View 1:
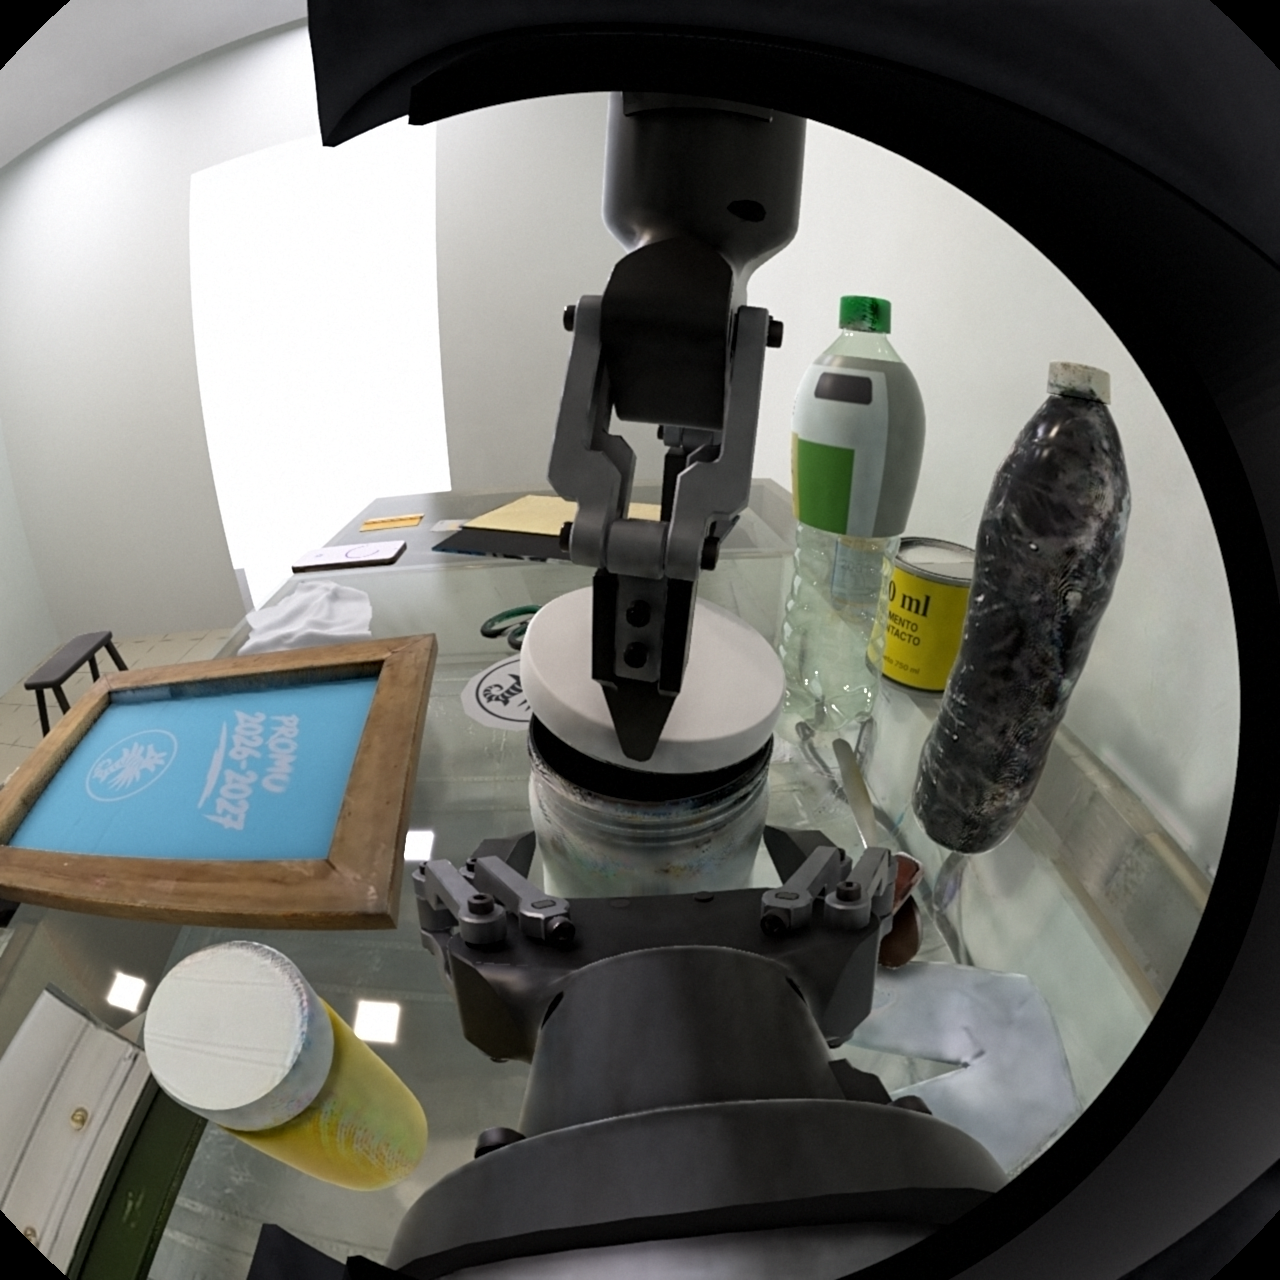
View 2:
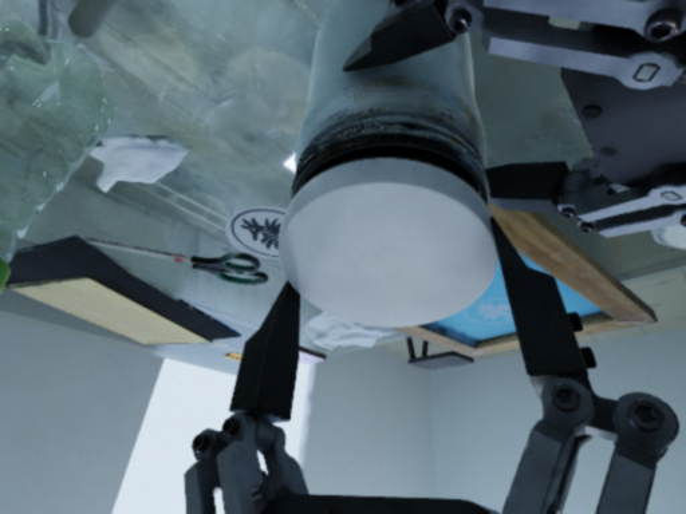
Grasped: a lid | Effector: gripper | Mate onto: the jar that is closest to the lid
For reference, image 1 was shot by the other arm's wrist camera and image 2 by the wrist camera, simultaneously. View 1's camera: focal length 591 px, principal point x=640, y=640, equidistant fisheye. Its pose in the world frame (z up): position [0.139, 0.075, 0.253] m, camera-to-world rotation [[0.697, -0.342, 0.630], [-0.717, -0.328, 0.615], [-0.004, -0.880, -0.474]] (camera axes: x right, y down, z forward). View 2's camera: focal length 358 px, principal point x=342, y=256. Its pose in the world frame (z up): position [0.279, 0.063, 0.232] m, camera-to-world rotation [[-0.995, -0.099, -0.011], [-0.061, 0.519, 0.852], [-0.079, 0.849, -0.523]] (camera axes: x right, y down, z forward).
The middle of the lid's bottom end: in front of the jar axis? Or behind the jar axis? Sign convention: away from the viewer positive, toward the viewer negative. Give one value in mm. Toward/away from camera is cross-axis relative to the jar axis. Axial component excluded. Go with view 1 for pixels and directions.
0.5

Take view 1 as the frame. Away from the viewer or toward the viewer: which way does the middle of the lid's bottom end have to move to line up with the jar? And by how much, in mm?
toward, 0.5 mm

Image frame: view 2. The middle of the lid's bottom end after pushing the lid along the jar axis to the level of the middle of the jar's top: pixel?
x=385, y=217

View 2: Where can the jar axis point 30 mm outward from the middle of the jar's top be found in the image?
x=385, y=276

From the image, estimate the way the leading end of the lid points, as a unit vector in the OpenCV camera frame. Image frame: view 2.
[0.12, -0.73, 0.68]

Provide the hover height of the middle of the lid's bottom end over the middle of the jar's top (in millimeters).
16.1 mm

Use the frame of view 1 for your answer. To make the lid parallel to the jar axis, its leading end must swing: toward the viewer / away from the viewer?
toward

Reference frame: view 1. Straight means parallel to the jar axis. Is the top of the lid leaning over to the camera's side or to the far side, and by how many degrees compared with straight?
To the camera's side, 5 degrees.

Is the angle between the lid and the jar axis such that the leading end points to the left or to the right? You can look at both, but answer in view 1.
left

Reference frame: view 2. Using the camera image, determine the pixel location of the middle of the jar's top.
x=386, y=217

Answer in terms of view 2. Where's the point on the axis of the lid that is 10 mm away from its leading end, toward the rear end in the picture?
x=383, y=265

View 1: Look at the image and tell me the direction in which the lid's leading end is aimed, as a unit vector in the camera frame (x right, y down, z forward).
[-0.17, 0.82, 0.55]

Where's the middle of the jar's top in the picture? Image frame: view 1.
x=650, y=718

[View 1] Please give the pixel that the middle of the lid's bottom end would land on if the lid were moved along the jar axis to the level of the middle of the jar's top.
x=651, y=718

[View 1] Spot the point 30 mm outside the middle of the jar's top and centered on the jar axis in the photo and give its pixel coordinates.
x=650, y=643

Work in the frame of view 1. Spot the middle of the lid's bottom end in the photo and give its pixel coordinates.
x=651, y=678

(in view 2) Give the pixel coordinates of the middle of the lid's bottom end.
x=384, y=247

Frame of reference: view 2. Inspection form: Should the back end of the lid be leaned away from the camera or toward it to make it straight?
The back end should be leaned 11° away from the camera.

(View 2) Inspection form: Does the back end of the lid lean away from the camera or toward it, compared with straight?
The back end leans 11° toward the camera.
